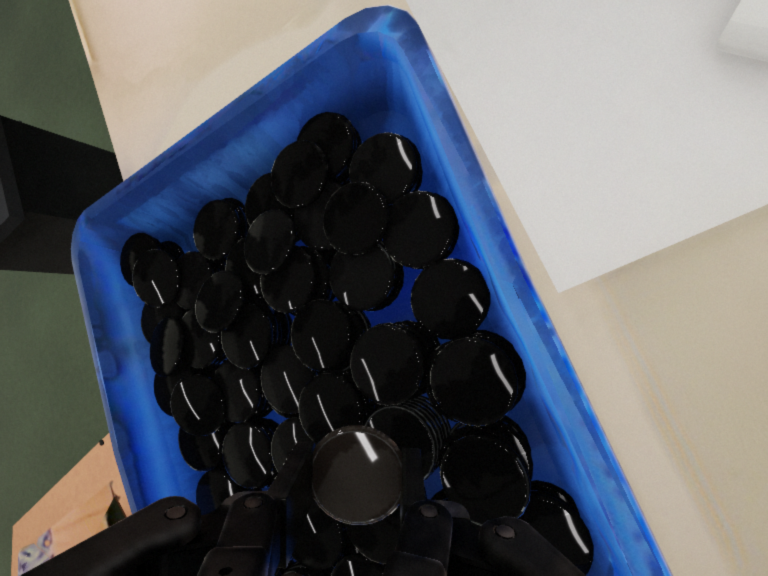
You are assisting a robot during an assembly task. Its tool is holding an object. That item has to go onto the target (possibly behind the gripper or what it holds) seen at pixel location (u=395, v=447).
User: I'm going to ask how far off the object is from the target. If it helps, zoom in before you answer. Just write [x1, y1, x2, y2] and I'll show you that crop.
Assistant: [280, 370, 470, 560]
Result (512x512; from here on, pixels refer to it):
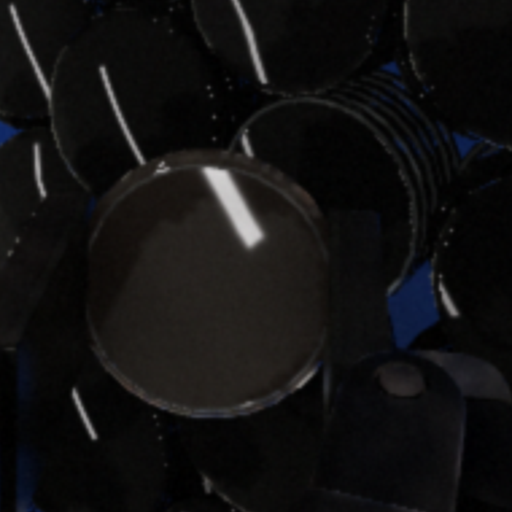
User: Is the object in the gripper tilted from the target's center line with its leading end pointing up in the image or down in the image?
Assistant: up
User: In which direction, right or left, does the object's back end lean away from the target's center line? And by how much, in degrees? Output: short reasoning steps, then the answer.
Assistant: Leading end at (209, 276)
10 mm back along its center line: (200, 315)
If it were straight, that would be at (172, 305)
The difference has a component of 25.3 px right
At about 6.93 px/mm, that's 25.3 / 6.93 = 3.7 mm
Its back end leans asin(3.7 / 10) = 22° that way, so its leading end points left
Answer: 22° right
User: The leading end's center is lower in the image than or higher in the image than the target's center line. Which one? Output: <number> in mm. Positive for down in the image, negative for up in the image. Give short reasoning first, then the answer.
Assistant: Leading end at (209, 276), target at (311, 209)
Gap along the axis ≈ 35.2 mm
Pushed straight on, it lands at (311, 199)
Its miss has a component of 10.4 px up in the image
Scale that way ≈ 6.13 px/mm
Offset = 10.4 / 6.13 = 1.7 mm
Answer: -1.7
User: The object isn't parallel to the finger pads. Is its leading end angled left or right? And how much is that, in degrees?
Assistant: 0°
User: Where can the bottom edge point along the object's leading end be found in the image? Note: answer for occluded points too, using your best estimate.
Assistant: (211, 406)
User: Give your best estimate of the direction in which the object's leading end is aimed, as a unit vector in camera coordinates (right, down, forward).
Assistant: [0.06, -0.05, 1.00]
